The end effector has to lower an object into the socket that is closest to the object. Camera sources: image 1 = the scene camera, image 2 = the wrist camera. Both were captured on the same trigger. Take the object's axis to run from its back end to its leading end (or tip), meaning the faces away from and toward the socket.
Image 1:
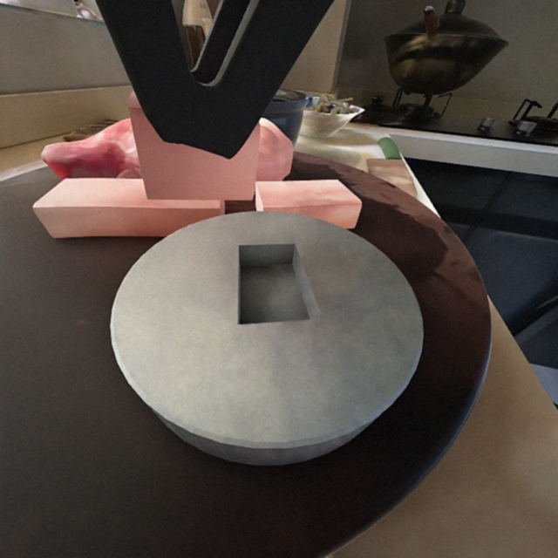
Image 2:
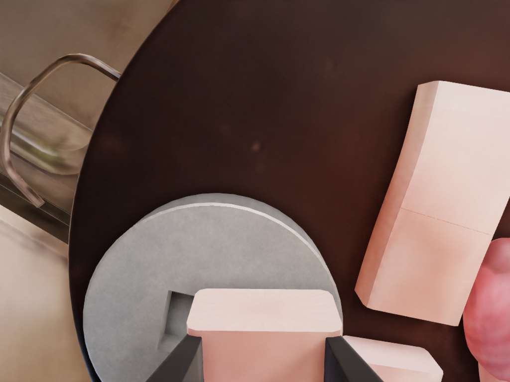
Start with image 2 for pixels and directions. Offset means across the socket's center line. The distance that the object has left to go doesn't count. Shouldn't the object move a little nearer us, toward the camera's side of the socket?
No

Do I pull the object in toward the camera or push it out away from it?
Push it out away from the camera, 22 mm.

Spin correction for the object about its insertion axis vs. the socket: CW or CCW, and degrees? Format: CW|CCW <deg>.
CW 13

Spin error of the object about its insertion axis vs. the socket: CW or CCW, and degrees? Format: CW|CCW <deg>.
CCW 13

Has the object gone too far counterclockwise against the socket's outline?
Yes

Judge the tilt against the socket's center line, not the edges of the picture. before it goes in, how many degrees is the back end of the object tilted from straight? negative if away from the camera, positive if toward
-7°

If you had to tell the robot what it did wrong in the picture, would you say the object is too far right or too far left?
I'd say it's too far right.
